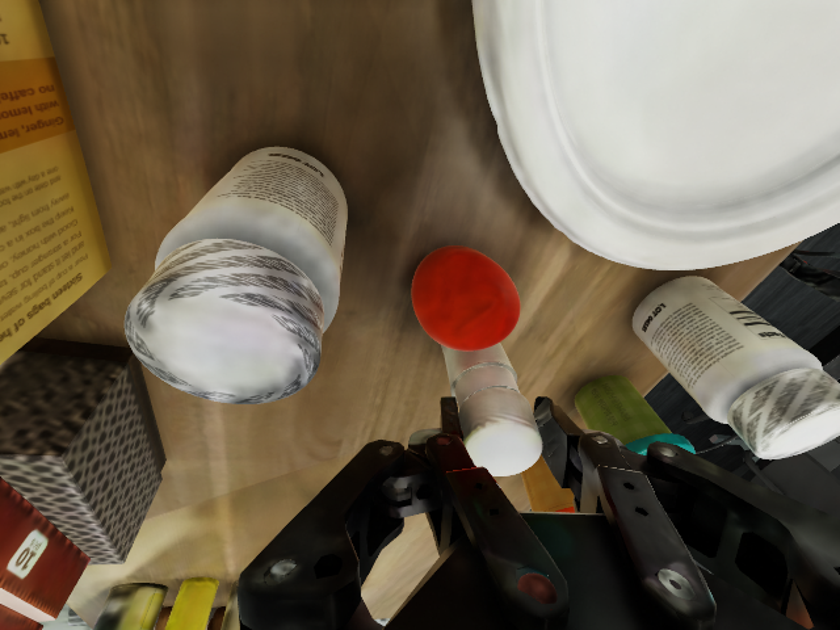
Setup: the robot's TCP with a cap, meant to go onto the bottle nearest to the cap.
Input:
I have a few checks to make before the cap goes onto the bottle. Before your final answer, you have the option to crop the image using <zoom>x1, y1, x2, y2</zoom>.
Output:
<zoom>400, 360, 540, 500</zoom>
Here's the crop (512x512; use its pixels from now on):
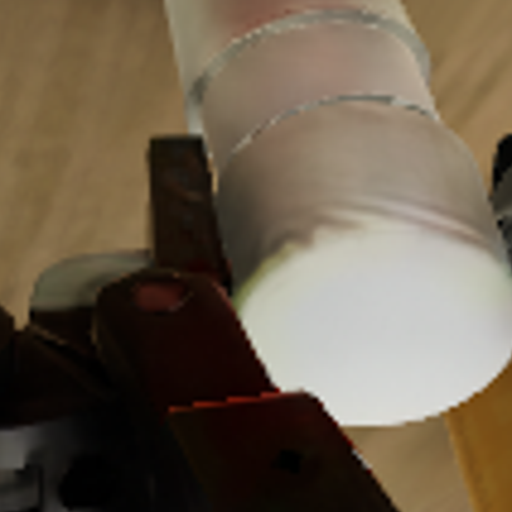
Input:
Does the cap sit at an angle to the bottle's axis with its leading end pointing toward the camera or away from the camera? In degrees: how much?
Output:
Away, 11 deg
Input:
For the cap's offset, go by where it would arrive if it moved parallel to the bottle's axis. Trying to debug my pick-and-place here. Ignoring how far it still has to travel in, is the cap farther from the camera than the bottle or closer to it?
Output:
Closer
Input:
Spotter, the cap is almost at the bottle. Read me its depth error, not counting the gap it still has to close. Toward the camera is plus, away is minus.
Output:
+2 mm
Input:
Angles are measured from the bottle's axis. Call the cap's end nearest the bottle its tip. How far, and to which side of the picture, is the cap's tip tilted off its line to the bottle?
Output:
3° to the right
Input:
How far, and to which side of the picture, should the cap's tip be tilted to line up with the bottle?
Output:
3° to the left
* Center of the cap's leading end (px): (346, 203)
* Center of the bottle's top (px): (334, 172)
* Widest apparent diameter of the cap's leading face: 270 px
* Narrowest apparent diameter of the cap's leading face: 194 px
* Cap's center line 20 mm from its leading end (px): (378, 338)
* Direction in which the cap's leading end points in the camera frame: [0.01, -0.49, 0.87]
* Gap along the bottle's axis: 6 mm
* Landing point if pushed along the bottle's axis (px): (333, 164)
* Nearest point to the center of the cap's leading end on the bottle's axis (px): (346, 211)
